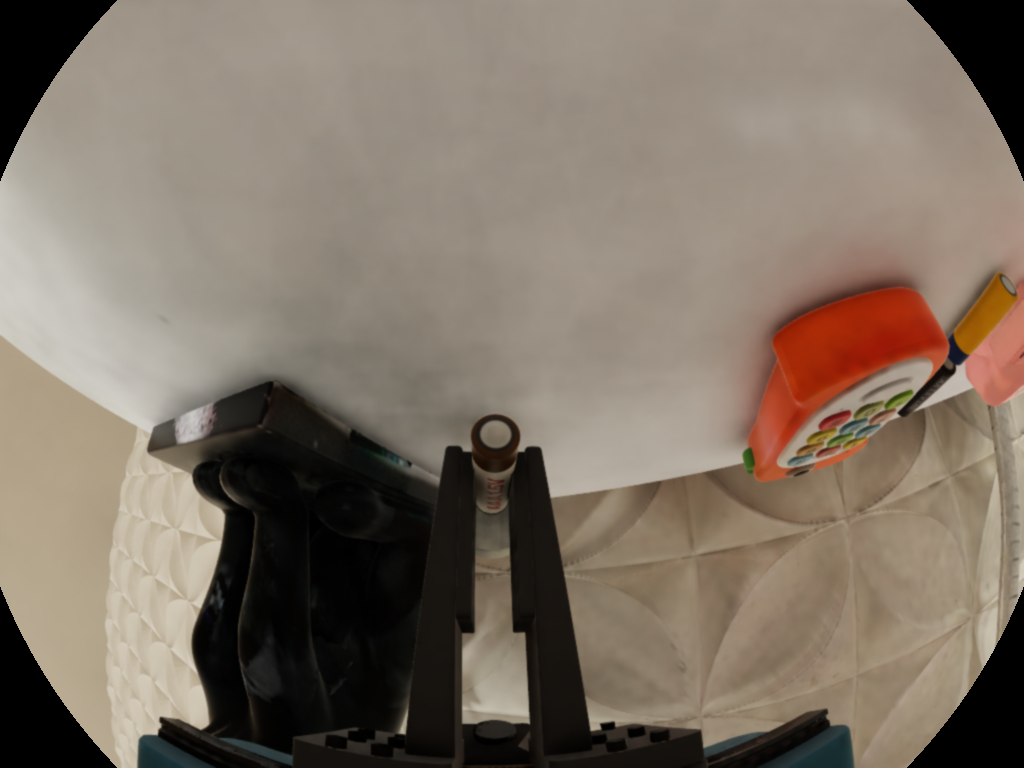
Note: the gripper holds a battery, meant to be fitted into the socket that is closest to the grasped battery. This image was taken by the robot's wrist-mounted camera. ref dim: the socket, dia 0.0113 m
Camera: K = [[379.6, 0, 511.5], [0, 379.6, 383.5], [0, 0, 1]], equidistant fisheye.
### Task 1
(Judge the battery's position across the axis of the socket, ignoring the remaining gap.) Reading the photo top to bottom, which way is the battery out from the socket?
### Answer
Toward the bottom
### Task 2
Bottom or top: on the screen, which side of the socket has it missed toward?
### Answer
bottom
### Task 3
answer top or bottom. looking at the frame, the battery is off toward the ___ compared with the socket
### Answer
bottom
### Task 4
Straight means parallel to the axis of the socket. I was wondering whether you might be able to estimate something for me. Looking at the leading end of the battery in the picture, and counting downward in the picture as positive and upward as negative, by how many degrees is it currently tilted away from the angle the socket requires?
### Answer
+4°
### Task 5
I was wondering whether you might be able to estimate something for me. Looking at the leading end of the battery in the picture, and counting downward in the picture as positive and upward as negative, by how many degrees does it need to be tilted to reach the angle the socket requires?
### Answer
-4°
